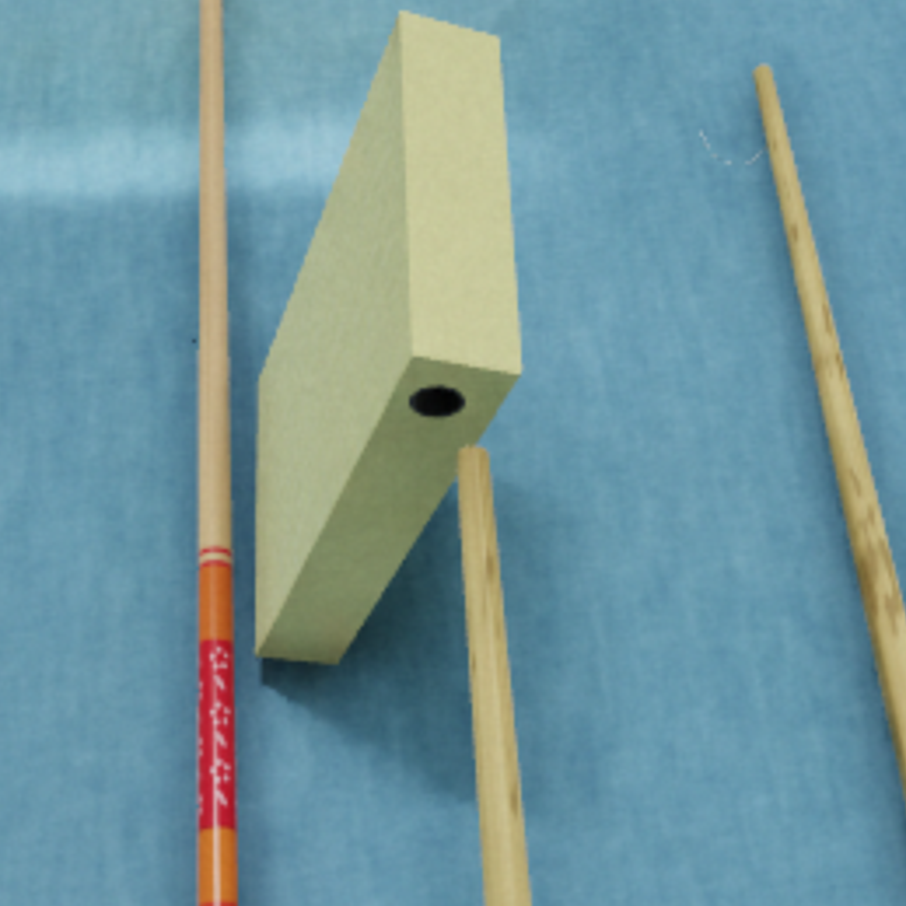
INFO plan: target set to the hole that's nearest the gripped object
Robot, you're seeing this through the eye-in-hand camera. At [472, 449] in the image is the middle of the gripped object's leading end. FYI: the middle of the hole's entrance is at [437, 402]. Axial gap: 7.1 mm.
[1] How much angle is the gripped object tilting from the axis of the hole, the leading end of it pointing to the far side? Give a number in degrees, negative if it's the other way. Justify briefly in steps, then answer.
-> If it were straight, the gripped object would be seen about 58° from end-on
It's seen about 68° from end-on
Its rear end leans 68 - 58 = 10° to the far side, so its leading end points to the near side
Final answer: -10
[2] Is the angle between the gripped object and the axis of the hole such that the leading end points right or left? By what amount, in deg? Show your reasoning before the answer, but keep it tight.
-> Leading end at [472, 449]
30 mm back along its center line: [490, 688]
If it were straight, that would be at [483, 674]
The difference has a component of 6.9 px right
At about 8.63 px/mm, that's 6.9 / 8.63 = 0.8 mm
Its rear end leans asin(0.8 / 30) = 2° that way, so its leading end points left
Final answer: left, 2°
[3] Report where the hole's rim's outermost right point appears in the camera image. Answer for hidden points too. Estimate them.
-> [461, 401]
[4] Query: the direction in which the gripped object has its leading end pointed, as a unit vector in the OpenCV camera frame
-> [-0.09, -0.97, 0.23]
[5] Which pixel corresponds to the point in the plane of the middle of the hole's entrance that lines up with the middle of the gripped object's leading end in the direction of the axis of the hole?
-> [469, 400]
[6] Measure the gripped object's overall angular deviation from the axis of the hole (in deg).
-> 10°
